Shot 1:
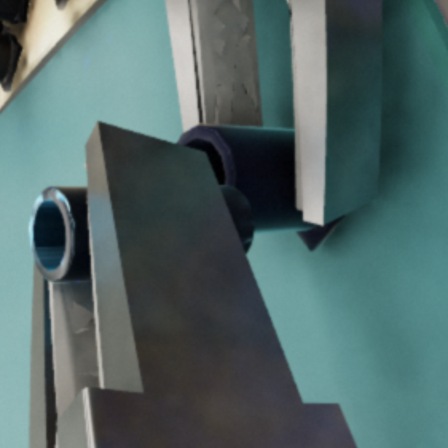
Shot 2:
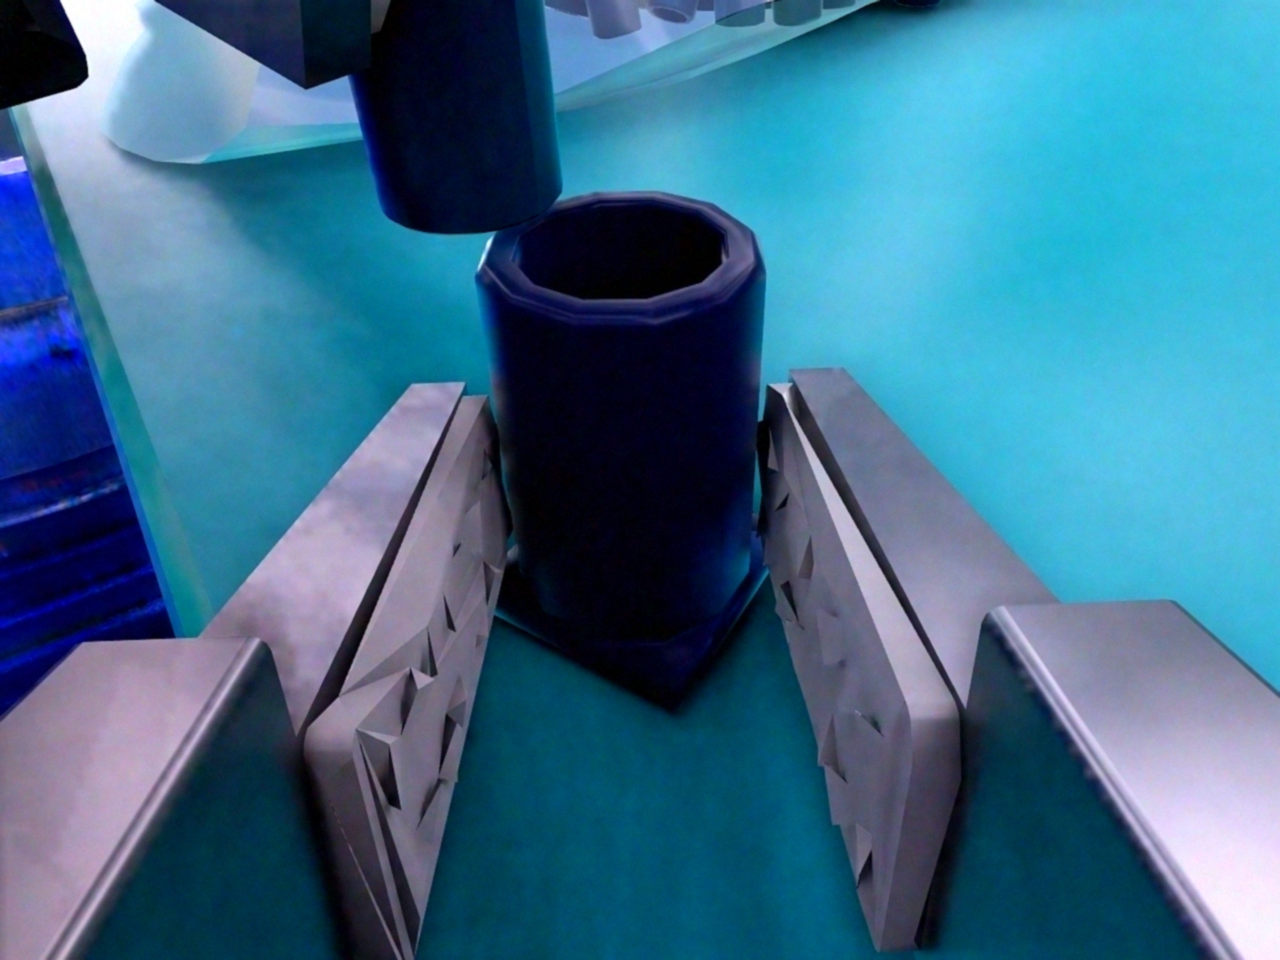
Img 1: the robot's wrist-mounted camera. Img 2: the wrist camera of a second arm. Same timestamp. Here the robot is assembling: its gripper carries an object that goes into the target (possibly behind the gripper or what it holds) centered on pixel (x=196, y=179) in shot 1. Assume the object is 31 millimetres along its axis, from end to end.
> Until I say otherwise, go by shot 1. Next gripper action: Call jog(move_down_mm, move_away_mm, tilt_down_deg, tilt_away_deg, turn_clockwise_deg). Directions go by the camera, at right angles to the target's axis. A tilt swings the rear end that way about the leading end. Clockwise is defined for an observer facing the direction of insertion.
jog(-7.5, 8.8, -1, 1, 0)
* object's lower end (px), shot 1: (227, 224)
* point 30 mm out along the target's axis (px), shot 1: (34, 174)
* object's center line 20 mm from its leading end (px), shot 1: (120, 232)
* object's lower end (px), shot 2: (473, 199)
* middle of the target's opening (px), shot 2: (620, 245)
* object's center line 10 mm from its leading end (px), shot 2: (446, 41)
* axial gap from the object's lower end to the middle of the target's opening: 1.1 mm
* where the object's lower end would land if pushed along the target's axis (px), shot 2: (476, 214)
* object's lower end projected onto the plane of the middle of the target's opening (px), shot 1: (232, 224)

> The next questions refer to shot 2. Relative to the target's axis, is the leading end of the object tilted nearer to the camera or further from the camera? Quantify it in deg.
1 degree nearer
